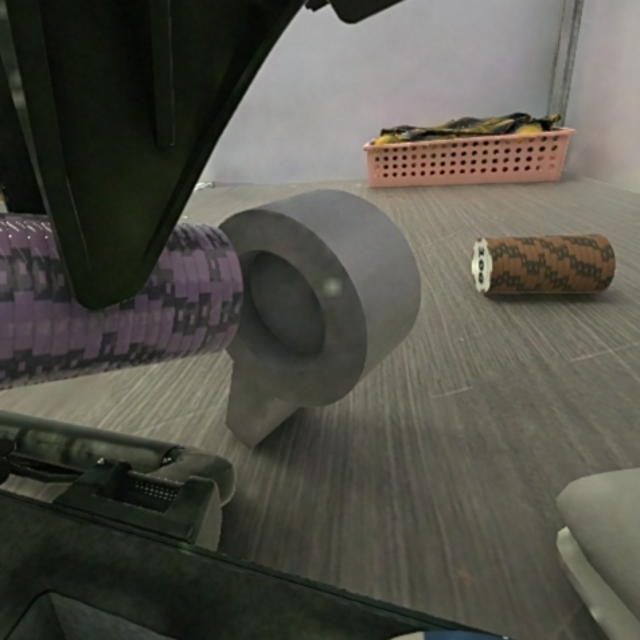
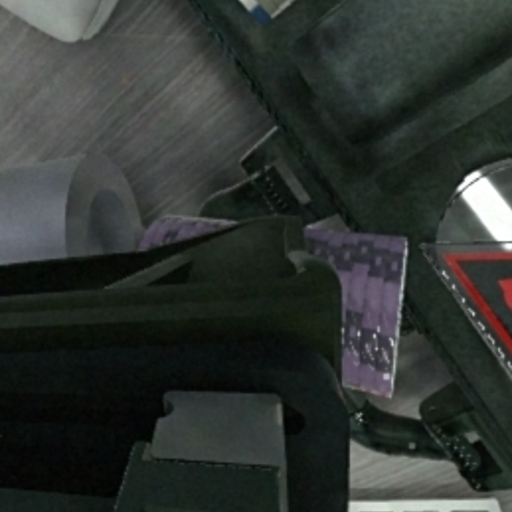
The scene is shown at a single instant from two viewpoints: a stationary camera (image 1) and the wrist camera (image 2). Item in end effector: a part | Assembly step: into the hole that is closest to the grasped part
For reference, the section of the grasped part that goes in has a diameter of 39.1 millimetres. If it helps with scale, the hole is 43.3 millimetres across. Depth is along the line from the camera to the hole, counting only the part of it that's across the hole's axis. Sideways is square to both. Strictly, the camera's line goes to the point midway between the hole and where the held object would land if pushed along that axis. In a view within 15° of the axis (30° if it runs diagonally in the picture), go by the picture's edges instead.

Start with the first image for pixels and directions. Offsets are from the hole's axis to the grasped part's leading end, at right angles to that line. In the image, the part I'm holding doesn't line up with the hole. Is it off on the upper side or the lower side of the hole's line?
upper
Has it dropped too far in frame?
No
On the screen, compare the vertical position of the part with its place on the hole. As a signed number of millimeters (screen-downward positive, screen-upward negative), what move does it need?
+15.9 mm
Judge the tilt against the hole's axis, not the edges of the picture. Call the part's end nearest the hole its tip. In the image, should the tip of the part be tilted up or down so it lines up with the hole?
up
